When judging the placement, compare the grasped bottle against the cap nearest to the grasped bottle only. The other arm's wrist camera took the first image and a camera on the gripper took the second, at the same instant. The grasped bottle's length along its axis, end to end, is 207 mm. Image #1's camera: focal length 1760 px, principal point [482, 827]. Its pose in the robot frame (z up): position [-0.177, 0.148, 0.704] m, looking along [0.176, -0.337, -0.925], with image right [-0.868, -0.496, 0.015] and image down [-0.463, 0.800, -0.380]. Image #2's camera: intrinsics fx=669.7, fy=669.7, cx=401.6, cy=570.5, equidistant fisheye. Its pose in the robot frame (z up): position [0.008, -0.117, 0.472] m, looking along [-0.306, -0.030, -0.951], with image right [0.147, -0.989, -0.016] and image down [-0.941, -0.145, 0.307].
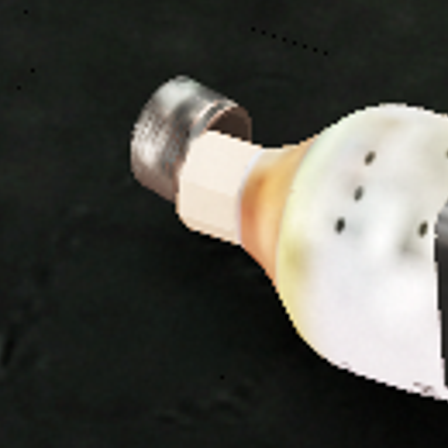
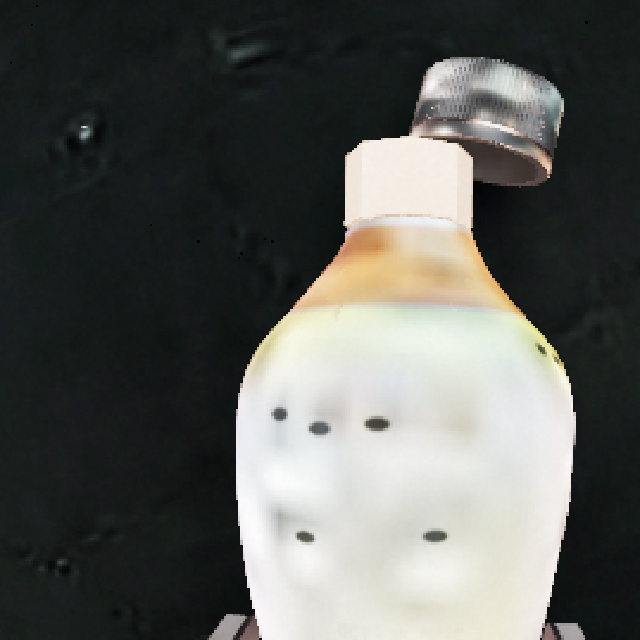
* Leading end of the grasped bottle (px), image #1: [198, 179]
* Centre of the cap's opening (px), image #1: [219, 161]
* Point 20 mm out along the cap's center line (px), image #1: [278, 194]
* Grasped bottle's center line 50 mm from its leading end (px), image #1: [371, 238]
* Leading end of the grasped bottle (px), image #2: [409, 155]
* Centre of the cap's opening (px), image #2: [478, 161]
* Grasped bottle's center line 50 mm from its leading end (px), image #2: [404, 395]
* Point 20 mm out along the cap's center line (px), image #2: [458, 246]
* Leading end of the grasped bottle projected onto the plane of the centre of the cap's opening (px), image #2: [414, 135]
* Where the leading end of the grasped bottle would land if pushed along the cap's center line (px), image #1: [184, 171]

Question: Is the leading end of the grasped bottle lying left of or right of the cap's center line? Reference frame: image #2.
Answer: Left

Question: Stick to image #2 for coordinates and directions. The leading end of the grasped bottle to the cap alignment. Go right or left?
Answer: Right

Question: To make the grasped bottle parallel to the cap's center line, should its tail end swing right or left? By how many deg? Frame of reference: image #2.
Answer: Left, 11°

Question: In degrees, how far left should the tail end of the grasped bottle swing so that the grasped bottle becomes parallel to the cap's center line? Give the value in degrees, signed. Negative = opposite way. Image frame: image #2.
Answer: 11

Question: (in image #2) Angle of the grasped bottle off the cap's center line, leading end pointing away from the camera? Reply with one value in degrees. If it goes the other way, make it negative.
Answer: 1

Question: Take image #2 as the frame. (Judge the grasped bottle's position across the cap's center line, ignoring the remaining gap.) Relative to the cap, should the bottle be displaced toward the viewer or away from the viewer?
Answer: Away from the viewer

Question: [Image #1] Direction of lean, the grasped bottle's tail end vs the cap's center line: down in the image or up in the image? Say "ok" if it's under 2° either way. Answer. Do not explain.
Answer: Up

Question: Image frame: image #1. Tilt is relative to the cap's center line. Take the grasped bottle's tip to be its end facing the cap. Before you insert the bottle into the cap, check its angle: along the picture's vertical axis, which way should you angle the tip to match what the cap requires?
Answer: Up

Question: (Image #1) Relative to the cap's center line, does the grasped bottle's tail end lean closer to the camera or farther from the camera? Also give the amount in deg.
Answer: Farther, 6°
